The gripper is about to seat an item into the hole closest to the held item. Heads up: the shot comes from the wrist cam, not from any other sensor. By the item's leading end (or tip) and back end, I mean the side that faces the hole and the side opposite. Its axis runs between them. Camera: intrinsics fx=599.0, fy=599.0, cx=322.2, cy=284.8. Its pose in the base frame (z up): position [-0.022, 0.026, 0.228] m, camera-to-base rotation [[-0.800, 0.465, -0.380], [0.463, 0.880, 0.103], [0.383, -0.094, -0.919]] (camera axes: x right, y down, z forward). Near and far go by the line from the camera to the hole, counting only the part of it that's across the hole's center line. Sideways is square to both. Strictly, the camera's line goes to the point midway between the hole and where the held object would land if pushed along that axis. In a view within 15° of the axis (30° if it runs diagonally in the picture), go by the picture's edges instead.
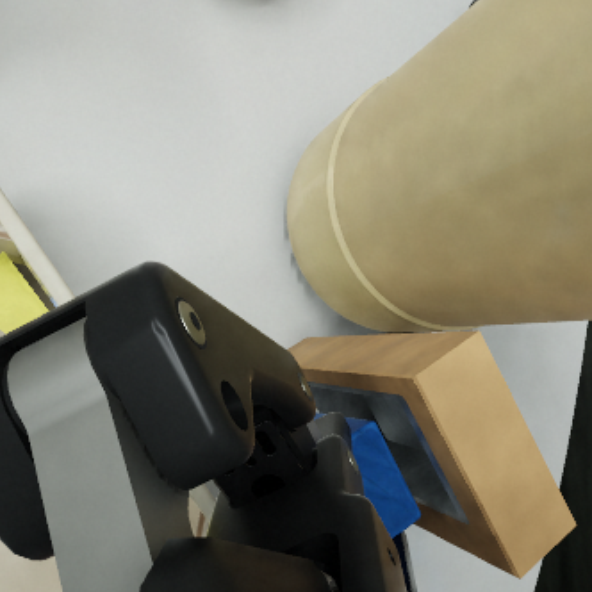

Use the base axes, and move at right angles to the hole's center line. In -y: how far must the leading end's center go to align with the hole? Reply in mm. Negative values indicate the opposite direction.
4
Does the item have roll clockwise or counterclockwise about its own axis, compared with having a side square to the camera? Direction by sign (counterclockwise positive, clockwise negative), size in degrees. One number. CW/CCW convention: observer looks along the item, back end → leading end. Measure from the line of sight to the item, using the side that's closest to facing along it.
-19
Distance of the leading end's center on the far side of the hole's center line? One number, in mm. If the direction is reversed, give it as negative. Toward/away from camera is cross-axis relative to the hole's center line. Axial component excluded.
10
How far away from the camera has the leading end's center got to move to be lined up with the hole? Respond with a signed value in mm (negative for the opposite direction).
-10
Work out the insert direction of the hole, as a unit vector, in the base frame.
[-1.00, 0.00, 0.00]
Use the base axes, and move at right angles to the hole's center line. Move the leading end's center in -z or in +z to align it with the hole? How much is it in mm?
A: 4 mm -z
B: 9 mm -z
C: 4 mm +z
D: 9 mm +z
D
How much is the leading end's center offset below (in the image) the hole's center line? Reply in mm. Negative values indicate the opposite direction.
0
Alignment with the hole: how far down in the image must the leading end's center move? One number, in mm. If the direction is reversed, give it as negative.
0
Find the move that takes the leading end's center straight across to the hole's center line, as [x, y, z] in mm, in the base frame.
[0.0, -3.6, 8.9]
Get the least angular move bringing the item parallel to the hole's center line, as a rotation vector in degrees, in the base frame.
[0, 2, 2]
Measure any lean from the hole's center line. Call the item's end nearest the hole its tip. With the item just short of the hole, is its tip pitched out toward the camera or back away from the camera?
Back away from the camera
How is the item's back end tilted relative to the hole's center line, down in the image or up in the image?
Up
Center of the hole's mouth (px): (369, 440)
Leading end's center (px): (350, 454)
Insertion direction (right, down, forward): [0.80, -0.46, 0.38]
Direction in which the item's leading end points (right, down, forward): [0.81, -0.43, 0.41]
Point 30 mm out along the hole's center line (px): (285, 501)
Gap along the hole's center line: 4 mm
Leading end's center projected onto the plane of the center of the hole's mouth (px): (361, 446)
